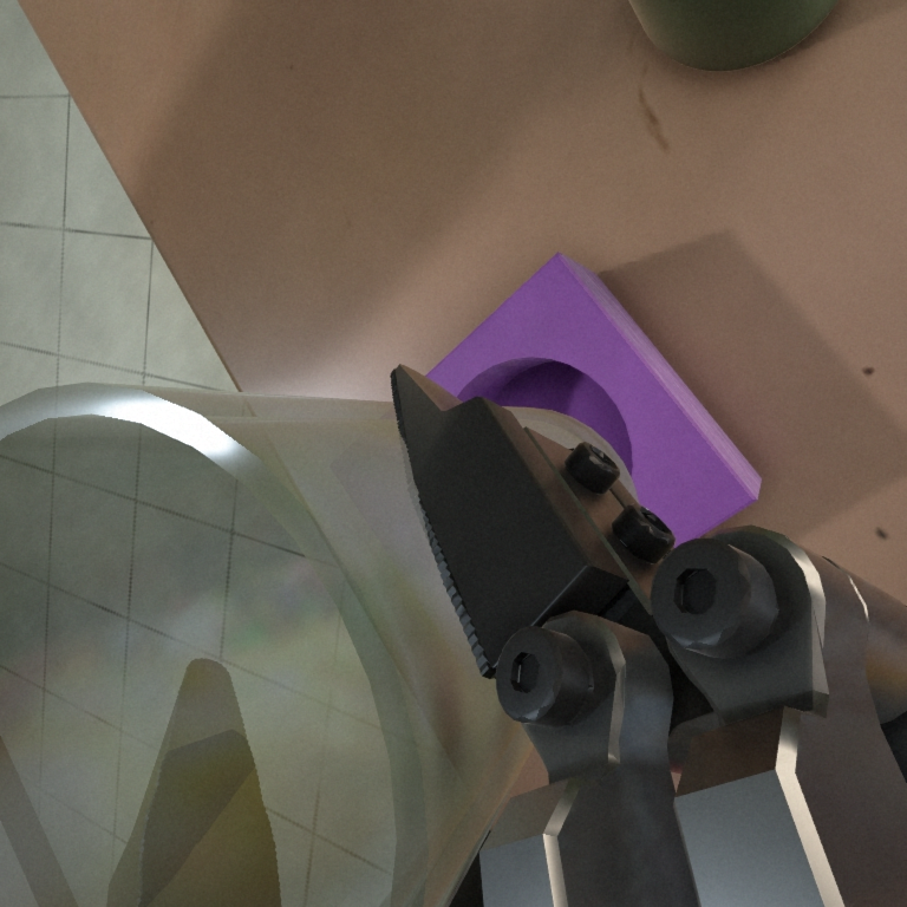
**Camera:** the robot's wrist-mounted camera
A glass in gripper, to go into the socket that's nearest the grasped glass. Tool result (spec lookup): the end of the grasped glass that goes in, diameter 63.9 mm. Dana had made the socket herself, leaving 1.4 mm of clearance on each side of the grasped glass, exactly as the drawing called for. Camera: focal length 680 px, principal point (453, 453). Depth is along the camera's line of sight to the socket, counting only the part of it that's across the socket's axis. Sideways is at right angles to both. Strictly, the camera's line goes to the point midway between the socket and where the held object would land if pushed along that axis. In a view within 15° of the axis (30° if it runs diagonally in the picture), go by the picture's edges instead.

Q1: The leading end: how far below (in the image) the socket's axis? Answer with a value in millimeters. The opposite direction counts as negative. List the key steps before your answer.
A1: Leading end at (527, 518), socket at (529, 459)
Gap along the axis ≈ 33.7 mm
Pushed straight in, it lands at (562, 499)
Its miss has a component of 49.8 px toward the bottom of the picture
Scale that way ≈ 3.08 px/mm
Offset = 49.8 / 3.08 = 16.2 mm
Final answer: 16.2

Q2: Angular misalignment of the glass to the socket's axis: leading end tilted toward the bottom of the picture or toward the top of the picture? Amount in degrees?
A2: 0°

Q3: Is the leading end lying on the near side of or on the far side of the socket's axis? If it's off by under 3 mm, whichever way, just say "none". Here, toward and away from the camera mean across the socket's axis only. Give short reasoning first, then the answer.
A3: Leading end at (527, 518), socket at (529, 459)
Gap along the axis ≈ 33.7 mm
Pushed straight in, it lands at (562, 499)
Its miss has a component of 15.0 px to the near side
Scale that way ≈ 2.91 px/mm
Offset = 15.0 / 2.91 = 5.2 mm
Final answer: Near side

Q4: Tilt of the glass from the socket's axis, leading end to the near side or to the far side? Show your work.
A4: If it were straight, the glass would be seen about 22° from end-on
It's seen about 21° from end-on
Its back end leans 22 - 21 = 1° to the near side, so its leading end points to the far side
Final answer: Far side
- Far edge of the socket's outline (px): (446, 495)
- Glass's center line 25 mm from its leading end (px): (496, 535)
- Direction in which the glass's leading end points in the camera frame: [0.41, -0.08, 0.91]
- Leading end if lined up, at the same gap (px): (489, 472)
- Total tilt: 2°
